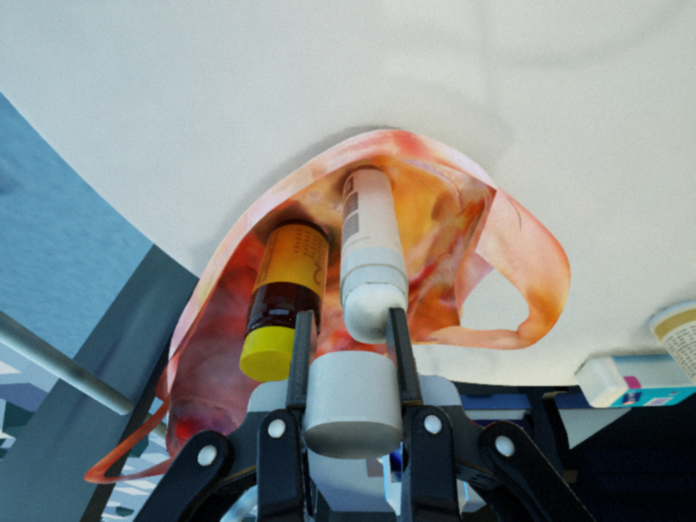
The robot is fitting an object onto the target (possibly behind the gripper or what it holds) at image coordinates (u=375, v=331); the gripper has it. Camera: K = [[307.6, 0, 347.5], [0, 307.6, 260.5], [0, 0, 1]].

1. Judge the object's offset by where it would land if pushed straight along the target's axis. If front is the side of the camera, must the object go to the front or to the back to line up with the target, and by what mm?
To the back, 2.6 mm.
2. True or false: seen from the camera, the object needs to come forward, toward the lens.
False
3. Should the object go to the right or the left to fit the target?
It should go to the right.
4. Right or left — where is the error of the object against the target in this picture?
Left
